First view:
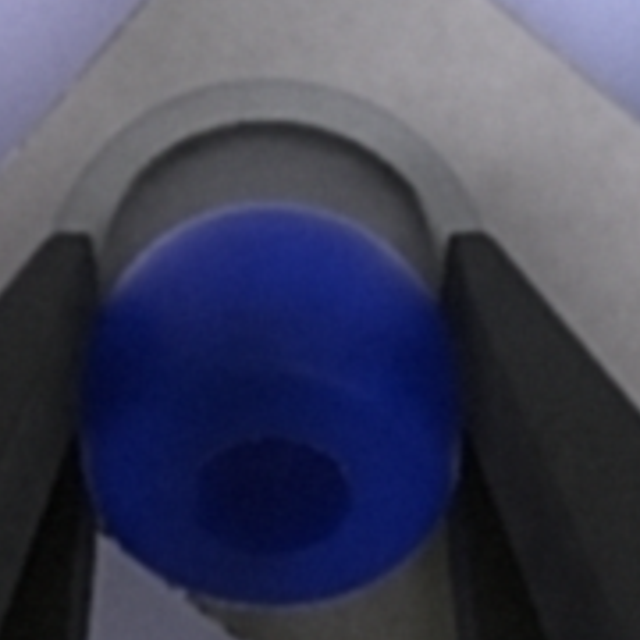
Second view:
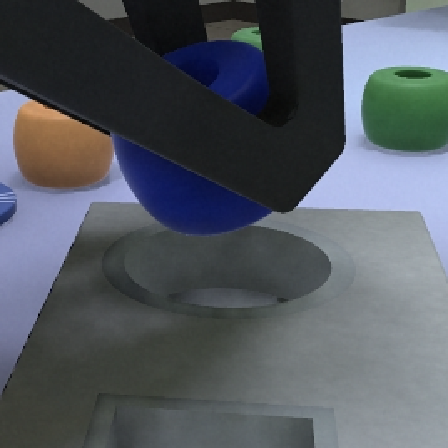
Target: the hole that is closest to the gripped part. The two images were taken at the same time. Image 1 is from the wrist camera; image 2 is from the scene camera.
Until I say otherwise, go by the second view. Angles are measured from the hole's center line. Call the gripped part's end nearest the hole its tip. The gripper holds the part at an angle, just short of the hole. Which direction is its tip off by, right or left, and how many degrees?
Right, 19 degrees
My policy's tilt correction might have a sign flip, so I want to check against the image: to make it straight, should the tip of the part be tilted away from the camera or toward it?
The tip should be tilted toward the camera.
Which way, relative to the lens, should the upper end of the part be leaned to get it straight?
Away from the lens
